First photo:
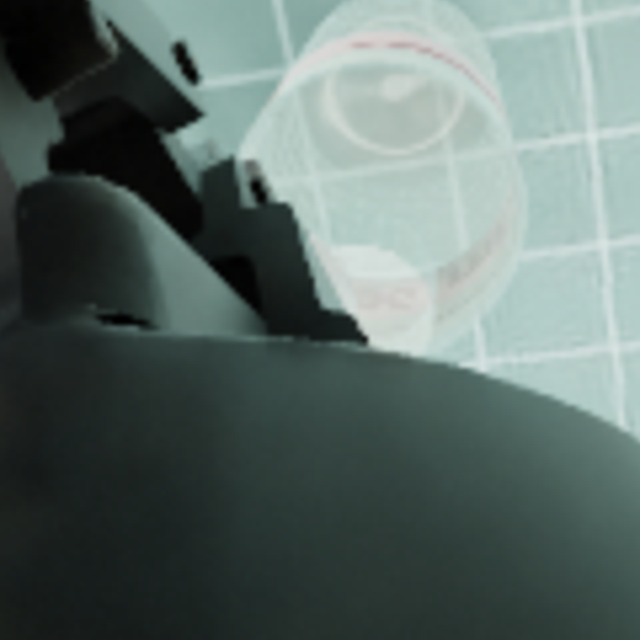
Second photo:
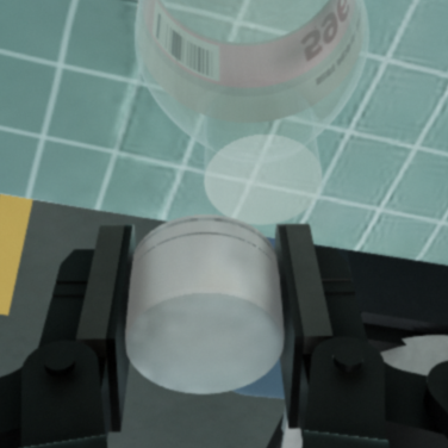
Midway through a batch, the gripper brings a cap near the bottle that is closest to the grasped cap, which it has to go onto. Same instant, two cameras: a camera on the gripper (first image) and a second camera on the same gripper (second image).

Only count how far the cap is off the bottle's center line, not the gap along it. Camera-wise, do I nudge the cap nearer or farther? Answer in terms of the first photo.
farther
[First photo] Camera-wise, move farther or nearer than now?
Farther
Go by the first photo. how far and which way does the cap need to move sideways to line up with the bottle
15.6 mm right
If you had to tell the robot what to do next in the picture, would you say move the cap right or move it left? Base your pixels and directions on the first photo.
I'd say move it right.
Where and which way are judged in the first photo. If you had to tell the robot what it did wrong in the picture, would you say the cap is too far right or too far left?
I'd say it's too far left.
